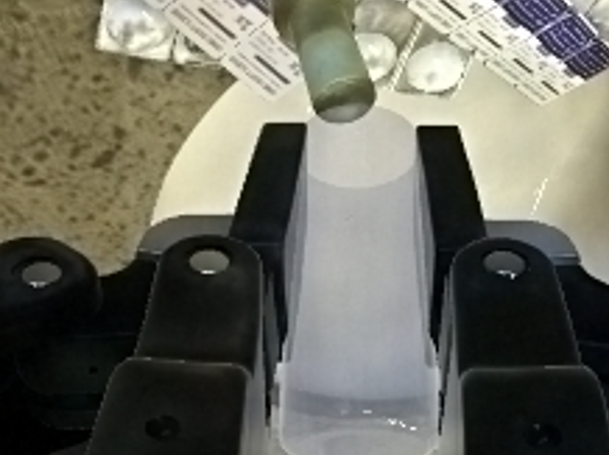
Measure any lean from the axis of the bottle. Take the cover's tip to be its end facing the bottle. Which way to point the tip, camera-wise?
Toward the camera.

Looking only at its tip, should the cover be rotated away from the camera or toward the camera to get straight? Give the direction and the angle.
Toward the camera, 3°

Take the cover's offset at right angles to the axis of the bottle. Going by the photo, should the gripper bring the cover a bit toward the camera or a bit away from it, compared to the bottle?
A bit away from the camera, 2.0 mm.

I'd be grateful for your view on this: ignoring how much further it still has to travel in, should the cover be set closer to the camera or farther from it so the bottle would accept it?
farther

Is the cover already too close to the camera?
Yes

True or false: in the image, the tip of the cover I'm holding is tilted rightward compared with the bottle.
True
